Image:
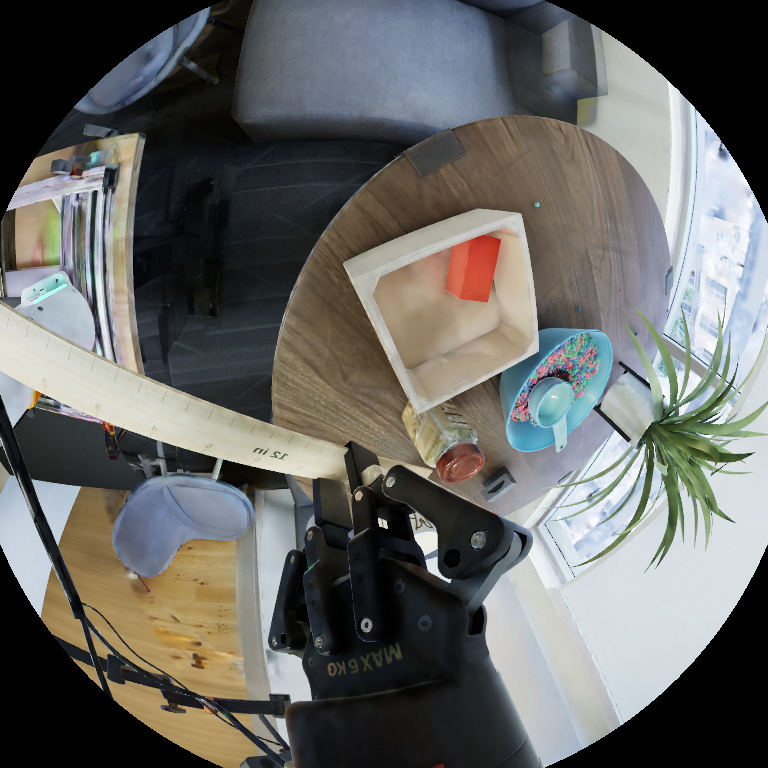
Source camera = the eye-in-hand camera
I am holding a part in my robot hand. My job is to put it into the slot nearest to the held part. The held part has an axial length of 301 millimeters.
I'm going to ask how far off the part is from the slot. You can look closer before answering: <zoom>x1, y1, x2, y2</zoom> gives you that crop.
<zoom>360, 420, 510, 570</zoom>
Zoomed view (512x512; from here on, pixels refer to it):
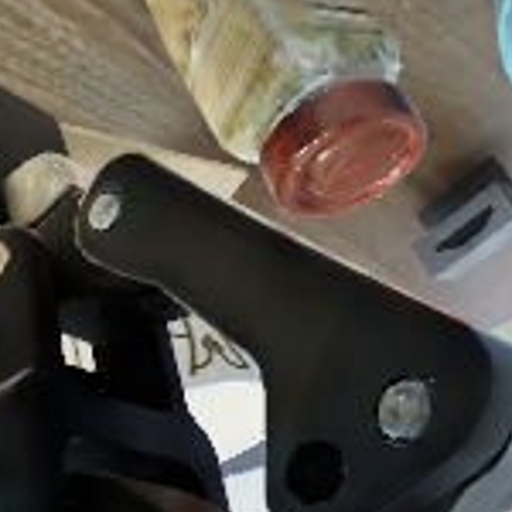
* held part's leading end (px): [202, 210]
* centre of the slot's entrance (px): [466, 232]
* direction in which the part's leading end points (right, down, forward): [0.59, 0.35, 0.73]
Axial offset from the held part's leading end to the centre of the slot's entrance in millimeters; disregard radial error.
Unclear when looking along the axis: roughly 232 to 281 mm. A look from the side would help.
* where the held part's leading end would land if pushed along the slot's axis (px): [464, 241]
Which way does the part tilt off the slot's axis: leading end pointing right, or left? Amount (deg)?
Can't tell exactly from this view: somewhere between 33° left and 17° right. I'd look again from closer, or from another side.
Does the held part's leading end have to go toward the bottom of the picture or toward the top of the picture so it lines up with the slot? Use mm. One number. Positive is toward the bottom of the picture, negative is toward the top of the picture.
-4.1
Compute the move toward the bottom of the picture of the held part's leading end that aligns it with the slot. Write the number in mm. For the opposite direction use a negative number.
-4.1
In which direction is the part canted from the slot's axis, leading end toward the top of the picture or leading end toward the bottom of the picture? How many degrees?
Hard to tell from this view: somewhere between 39° up and 11° down. A closer look or another angle would help.
